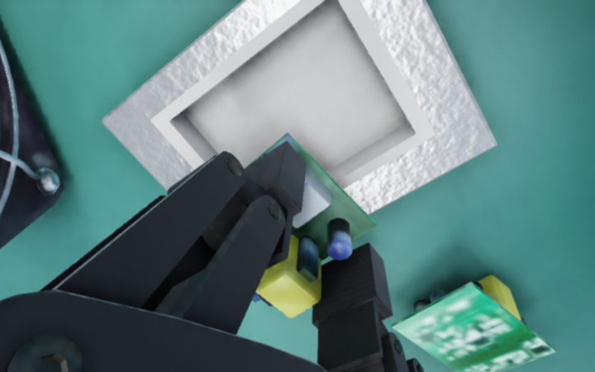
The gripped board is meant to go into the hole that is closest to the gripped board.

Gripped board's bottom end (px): [269, 228]
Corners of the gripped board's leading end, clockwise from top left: [168, 232], [287, 131], [376, 223], [256, 300]
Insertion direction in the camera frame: [0.05, -0.48, 0.88]
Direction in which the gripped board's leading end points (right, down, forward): [0.06, -0.54, 0.84]
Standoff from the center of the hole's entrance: 6 mm
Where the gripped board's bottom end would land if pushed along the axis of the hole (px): [271, 217]
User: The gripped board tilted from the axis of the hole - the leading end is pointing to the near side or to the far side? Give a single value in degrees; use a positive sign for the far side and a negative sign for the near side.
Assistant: -4
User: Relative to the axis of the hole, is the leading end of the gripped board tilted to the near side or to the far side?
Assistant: Near side
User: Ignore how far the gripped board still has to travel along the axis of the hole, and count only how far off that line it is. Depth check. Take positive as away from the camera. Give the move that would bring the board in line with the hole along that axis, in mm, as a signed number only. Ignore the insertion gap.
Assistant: -28
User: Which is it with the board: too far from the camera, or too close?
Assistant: Too far from the camera, 28 mm.
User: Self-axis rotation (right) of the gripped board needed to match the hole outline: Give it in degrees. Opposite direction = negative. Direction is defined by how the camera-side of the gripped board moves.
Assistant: +7
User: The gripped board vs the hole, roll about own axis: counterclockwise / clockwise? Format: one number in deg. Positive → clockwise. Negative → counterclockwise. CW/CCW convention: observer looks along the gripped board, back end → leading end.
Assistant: -7
